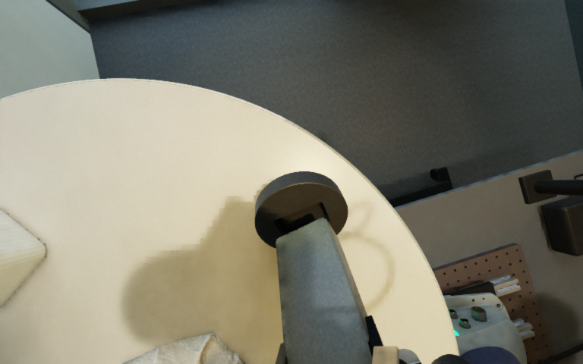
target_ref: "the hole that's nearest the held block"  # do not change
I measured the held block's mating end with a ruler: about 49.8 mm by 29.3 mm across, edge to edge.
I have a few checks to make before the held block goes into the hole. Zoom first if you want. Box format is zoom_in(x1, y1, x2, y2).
zoom_in(140, 74, 430, 364)
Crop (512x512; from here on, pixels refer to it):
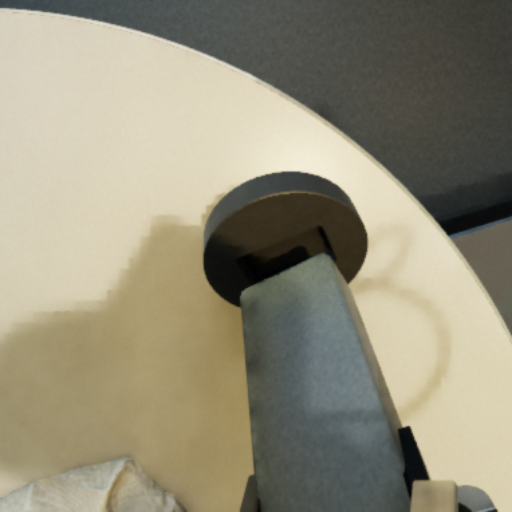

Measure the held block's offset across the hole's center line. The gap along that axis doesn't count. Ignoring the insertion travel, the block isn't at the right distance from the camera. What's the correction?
Move it farther from the camera.

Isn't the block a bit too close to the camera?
Yes

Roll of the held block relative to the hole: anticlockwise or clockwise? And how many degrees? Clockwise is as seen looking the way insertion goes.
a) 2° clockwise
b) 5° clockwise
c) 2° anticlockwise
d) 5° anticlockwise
d

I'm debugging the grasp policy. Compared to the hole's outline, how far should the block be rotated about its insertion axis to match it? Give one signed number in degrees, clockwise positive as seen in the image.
5°

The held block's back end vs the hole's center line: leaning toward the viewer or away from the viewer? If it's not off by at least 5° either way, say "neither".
neither

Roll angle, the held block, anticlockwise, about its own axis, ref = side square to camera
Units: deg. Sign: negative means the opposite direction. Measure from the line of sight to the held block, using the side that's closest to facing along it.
17

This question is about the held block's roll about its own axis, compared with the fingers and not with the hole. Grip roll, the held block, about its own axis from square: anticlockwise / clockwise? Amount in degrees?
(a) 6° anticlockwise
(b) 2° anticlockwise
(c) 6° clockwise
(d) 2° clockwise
a
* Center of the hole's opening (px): (287, 260)
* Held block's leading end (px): (294, 286)
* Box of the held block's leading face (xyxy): [241, 249, 345, 318]
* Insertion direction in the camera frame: [-0.13, -0.57, 0.81]
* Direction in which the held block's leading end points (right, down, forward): [-0.12, -0.56, 0.82]
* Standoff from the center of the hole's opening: 22.5 mm
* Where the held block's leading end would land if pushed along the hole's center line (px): (287, 255)
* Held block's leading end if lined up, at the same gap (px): (294, 290)
